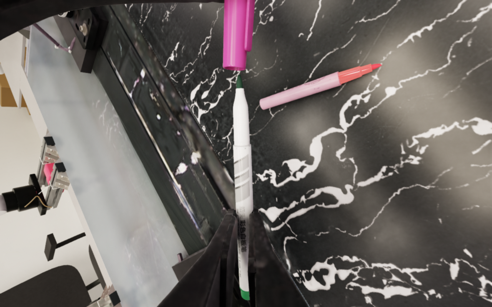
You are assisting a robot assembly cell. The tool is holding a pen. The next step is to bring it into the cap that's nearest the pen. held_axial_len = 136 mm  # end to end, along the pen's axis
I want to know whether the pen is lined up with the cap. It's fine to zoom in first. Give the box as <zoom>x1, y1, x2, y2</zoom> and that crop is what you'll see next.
<zoom>190, 40, 290, 140</zoom>
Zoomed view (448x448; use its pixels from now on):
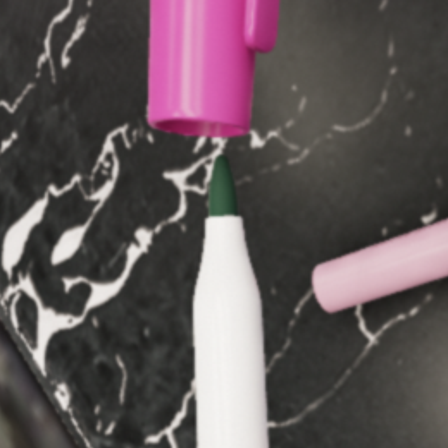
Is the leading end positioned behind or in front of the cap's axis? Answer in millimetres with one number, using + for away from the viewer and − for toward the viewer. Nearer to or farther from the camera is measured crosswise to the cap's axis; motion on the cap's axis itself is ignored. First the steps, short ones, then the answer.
Leading end at [221, 154], cap at [198, 128]
Gap along the axis ≈ 1.7 mm
Pushed straight in, it lands at [222, 138]
Its miss has a component of 8.3 px away from the viewer
Scale that way ≈ 1.47 px/mm
Offset = 8.3 / 1.47 = 5.6 mm
Answer: +5.6
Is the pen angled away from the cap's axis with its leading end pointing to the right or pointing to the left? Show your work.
Leading end at [221, 154]
20 mm back along its center line: [228, 334]
If it were straight, that would be at [211, 334]
The difference has a component of 16.5 px to the right
At about 8.5 px/mm, that's 16.5 / 8.5 = 1.9 mm
Its back end leans asin(1.9 / 20) = 5° that way, so its leading end points to the left
Answer: Left
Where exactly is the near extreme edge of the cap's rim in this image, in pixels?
[198, 120]
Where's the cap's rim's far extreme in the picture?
[199, 135]
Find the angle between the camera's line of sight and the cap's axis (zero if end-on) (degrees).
81
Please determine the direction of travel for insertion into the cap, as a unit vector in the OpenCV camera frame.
[0.06, -0.97, -0.24]
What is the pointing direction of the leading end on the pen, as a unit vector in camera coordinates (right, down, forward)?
[-0.03, -0.97, -0.22]
